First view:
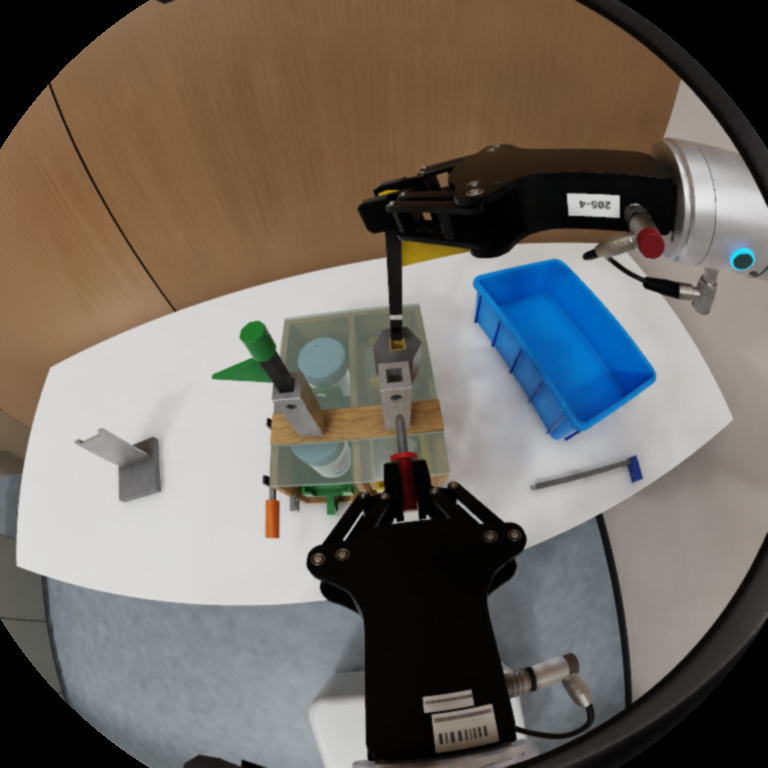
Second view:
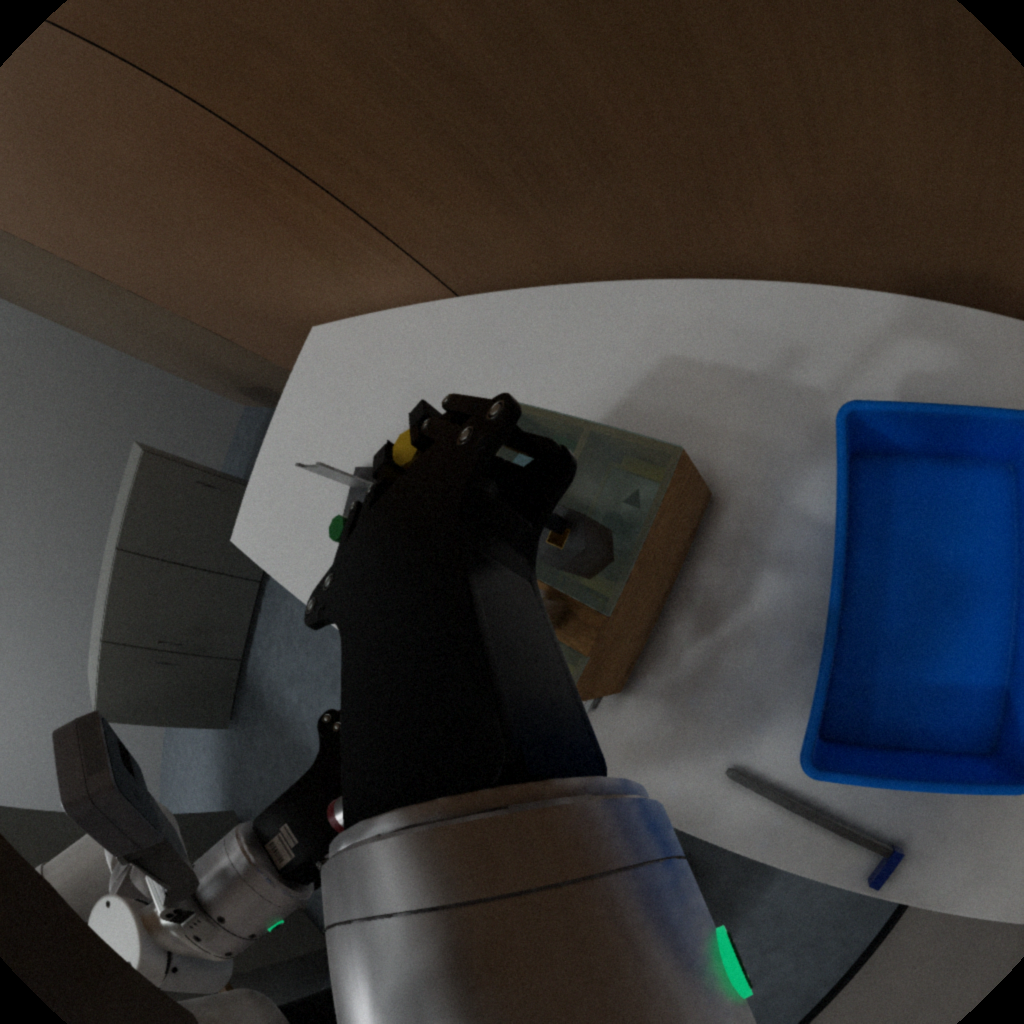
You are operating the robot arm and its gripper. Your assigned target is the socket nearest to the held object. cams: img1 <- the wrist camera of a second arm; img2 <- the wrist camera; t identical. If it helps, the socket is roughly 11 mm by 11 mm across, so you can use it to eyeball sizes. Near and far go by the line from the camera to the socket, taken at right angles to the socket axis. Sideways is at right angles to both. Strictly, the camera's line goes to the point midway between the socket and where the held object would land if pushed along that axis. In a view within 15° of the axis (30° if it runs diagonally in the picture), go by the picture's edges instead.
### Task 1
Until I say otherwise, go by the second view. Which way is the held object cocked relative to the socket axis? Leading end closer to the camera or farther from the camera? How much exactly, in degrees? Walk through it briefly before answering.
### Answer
If it were straight, the held object would be seen about 32° from end-on
It's seen about 32° from end-on
Its rear end leans 32 - 32 = 0°
=> 0°
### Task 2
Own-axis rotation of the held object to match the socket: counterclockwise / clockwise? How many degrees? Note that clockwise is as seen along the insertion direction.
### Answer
counterclockwise, 6°
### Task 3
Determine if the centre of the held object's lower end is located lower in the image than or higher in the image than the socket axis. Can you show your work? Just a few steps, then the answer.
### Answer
Leading end at [562, 526], socket at [558, 535]
Gap along the axis ≈ 0.8 mm
Pushed straight in, it lands at [562, 526]
Its miss has a component of 10.5 px up in the image
Scale that way ≈ 1.77 px/mm
Offset = 10.5 / 1.77 = 5.9 mm
=> higher
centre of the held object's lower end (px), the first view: [396, 337]
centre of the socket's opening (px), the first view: [397, 343]
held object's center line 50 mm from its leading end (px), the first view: [395, 291]
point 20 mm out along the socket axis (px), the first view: [397, 327]
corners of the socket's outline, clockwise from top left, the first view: [389, 339], [403, 337], [405, 348], [391, 350]
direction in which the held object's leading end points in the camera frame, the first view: [0.05, 0.50, 0.86]
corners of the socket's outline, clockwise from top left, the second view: [554, 523], [569, 530], [561, 548], [546, 541]
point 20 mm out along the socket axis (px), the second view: [540, 527]
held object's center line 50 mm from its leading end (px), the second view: [512, 501]
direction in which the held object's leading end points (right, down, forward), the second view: [0.55, 0.26, 0.79]
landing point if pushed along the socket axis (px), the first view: [396, 337]
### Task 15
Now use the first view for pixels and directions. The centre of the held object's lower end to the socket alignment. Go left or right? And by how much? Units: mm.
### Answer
right, 0.4 mm
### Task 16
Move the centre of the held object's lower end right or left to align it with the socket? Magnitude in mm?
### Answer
right, 0.4 mm
